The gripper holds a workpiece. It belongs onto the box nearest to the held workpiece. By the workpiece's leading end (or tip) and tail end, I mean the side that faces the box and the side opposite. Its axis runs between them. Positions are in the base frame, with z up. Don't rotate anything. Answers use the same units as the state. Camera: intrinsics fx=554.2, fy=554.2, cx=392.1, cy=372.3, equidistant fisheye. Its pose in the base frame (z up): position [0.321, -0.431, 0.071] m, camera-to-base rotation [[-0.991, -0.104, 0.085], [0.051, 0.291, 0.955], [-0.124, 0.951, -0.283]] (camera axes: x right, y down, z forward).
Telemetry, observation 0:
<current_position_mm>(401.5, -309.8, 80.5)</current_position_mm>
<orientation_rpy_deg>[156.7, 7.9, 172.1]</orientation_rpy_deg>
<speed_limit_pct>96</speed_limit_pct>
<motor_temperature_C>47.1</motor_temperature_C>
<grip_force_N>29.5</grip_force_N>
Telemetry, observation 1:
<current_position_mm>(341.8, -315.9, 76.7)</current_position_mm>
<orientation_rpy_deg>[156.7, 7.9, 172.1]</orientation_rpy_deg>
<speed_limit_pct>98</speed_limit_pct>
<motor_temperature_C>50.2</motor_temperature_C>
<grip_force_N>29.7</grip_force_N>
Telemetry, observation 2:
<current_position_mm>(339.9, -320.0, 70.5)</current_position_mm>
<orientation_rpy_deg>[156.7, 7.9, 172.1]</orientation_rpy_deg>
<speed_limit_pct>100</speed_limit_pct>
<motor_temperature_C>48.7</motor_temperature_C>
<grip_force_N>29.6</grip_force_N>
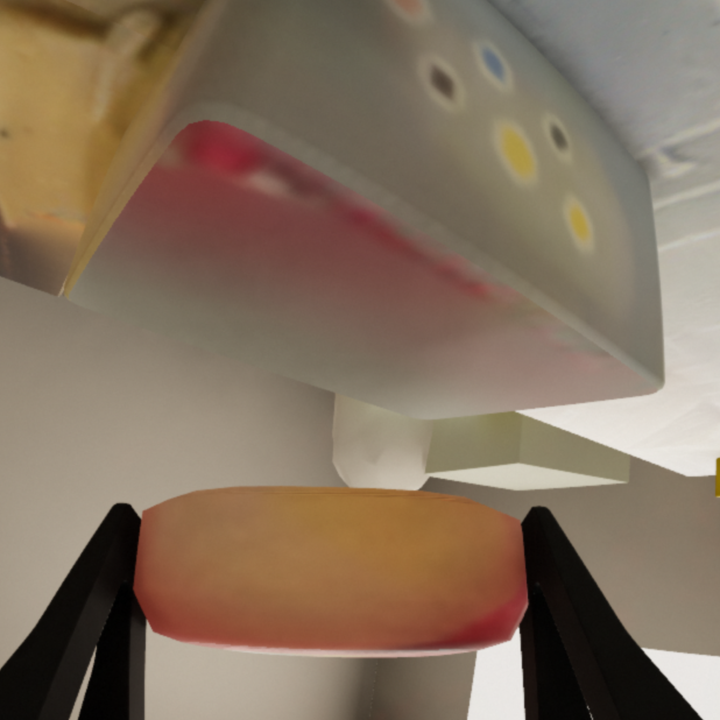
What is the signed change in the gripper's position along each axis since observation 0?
(-61.6, -10.2, -10.0)
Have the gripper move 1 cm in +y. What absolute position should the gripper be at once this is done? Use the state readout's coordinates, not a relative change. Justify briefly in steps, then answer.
Now at (339.9, -320.0, 70.5)
Move by (0.0, 10.0, 0.0)
x: 339.9 + 0.0 = 339.9
y: -320.0 + 10.0 = -310.0
z: 70.5 + 0.0 = 70.5
Answer: (339.9, -310.0, 70.5)
